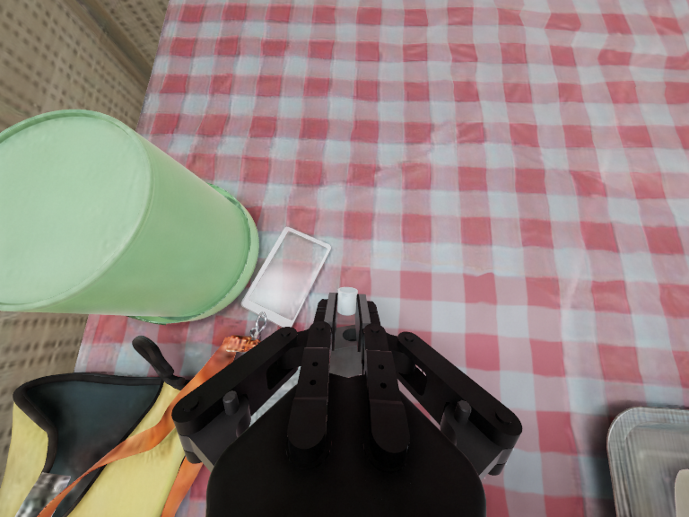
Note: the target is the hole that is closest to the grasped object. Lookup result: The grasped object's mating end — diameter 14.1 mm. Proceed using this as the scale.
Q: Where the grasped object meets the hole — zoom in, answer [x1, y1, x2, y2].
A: [290, 260, 390, 360]
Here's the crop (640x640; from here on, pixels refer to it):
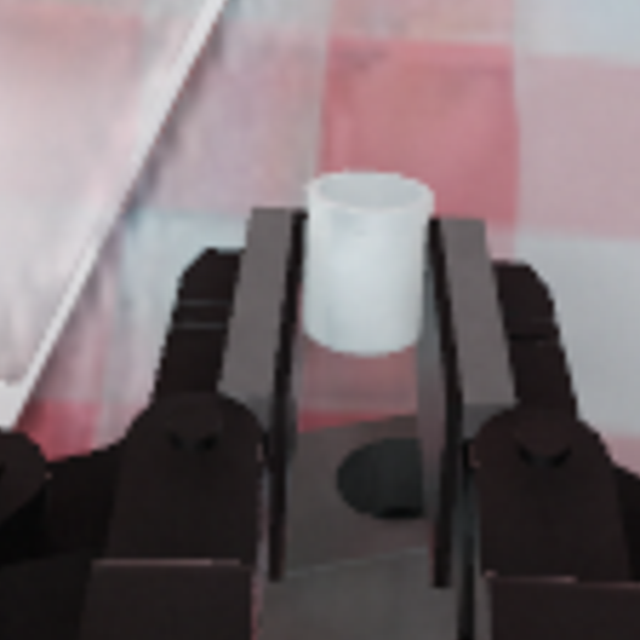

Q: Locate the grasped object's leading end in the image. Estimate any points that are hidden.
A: [362, 332]

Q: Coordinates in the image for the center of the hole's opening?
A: [399, 477]

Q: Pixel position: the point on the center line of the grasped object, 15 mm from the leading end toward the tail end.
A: [369, 210]

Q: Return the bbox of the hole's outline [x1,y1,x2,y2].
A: [335, 437, 463, 520]

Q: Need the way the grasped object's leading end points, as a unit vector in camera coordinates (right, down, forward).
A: [-0.05, 0.98, 0.19]

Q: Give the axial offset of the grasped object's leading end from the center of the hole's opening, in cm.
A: 1.8 cm

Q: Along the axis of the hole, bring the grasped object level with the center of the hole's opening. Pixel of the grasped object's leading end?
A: [368, 463]

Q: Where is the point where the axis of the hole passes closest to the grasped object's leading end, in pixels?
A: [393, 344]

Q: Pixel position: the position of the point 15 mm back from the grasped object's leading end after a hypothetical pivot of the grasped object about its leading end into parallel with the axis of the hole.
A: [356, 217]

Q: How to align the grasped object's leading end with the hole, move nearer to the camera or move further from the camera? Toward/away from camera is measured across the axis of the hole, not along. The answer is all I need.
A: Nearer

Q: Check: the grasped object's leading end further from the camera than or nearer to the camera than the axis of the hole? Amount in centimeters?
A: Further, 0.3 cm

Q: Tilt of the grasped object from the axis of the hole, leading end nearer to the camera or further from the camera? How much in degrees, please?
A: Nearer, 8 degrees

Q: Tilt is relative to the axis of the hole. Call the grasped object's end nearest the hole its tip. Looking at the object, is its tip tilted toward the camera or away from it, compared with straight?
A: toward

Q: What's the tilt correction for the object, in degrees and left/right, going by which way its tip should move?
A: 6° right

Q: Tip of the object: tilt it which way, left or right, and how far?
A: 6° to the right
